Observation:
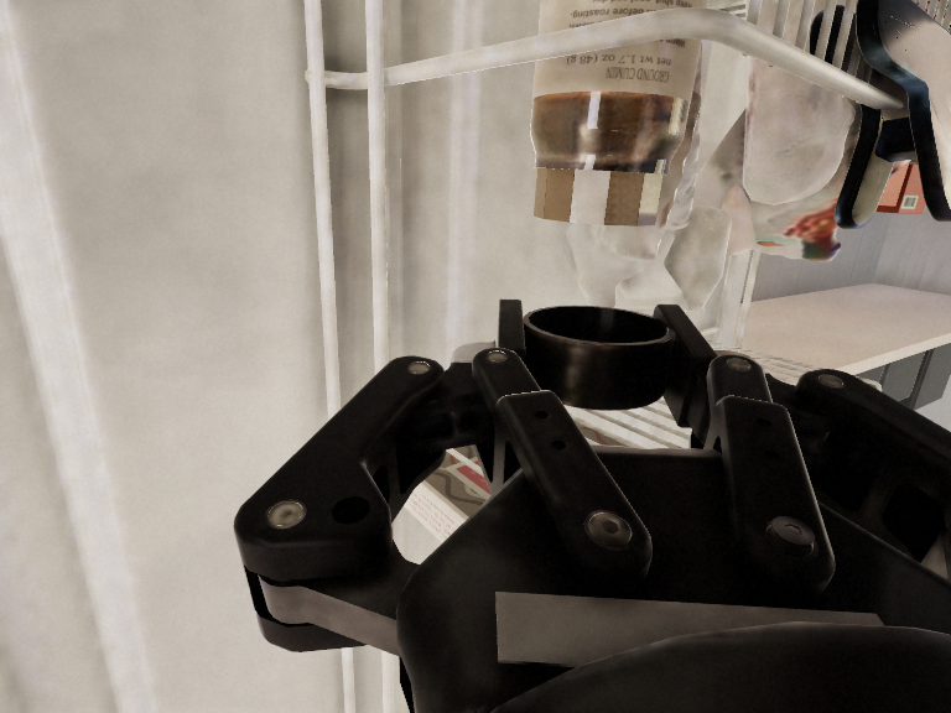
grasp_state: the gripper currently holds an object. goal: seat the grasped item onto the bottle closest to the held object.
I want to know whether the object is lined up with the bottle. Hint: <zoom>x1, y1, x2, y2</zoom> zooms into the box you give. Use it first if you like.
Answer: <zoom>430, 60, 800, 430</zoom>
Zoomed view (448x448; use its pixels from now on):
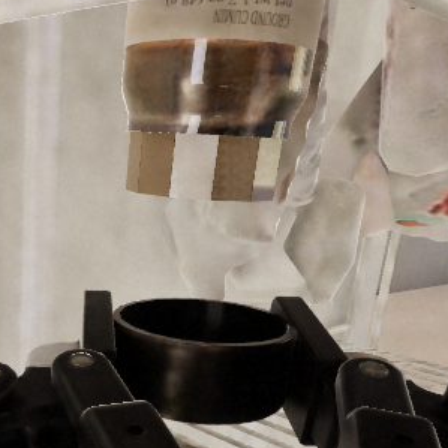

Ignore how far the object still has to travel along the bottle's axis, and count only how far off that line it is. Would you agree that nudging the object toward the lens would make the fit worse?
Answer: Yes

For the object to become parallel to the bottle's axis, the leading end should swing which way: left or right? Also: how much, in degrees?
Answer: right, 1°

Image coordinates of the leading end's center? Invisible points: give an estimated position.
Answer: (202, 318)

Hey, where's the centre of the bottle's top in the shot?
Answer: (199, 194)

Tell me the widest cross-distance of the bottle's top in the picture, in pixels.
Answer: 146 px

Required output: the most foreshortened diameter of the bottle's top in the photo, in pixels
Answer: 9 px

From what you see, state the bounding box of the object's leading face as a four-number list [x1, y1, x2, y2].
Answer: [112, 297, 297, 346]

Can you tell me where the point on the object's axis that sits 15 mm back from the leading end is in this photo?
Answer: (195, 376)

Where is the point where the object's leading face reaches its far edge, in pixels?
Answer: (203, 298)

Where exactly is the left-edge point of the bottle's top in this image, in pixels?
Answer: (126, 189)

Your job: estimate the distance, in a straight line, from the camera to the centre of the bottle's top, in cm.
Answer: 17.5 cm

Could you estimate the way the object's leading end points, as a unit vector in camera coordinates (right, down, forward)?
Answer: [0.03, -0.94, -0.33]

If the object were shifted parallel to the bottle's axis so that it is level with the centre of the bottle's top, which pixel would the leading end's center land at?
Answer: (217, 202)

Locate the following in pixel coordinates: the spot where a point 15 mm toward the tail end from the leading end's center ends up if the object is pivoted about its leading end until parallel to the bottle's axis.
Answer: (194, 375)
